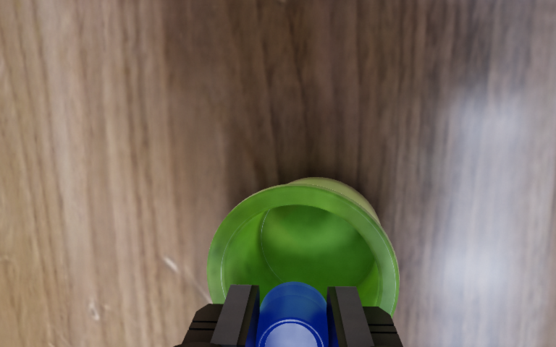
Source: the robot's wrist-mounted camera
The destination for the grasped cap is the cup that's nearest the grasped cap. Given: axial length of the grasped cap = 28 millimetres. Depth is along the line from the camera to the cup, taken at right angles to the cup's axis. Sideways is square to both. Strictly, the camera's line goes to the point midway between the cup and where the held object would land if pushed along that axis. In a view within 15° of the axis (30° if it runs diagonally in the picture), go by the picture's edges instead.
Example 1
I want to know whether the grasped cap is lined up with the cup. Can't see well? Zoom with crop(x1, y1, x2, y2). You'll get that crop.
crop(180, 67, 460, 347)
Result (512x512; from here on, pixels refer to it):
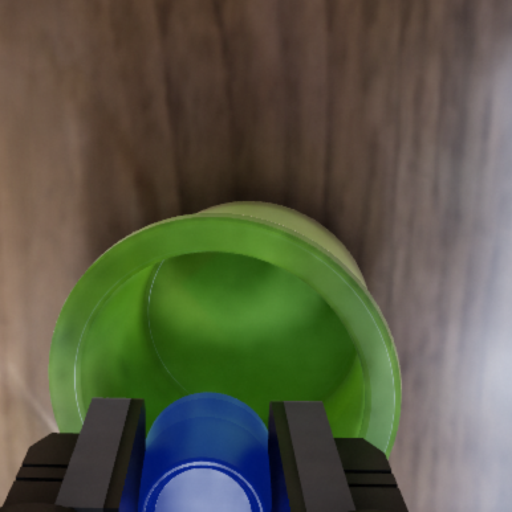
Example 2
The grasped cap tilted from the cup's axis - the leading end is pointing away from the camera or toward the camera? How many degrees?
away, 11.9°
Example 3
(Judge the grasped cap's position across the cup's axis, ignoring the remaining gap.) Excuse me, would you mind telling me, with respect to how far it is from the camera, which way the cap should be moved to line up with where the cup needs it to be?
Nearer the camera
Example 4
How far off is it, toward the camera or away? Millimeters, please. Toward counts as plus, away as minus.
-8 mm
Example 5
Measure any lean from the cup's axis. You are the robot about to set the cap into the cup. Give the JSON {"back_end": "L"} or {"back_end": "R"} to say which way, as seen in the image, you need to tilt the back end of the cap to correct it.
{"back_end": "L"}
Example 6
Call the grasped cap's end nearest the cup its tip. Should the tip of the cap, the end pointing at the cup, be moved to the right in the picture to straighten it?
Yes
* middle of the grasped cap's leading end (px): [208, 454]
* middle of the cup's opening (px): [218, 391]
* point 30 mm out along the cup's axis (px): [175, 488]
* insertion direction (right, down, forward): [0.20, -0.23, 0.95]
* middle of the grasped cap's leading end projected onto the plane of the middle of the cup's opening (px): [212, 446]
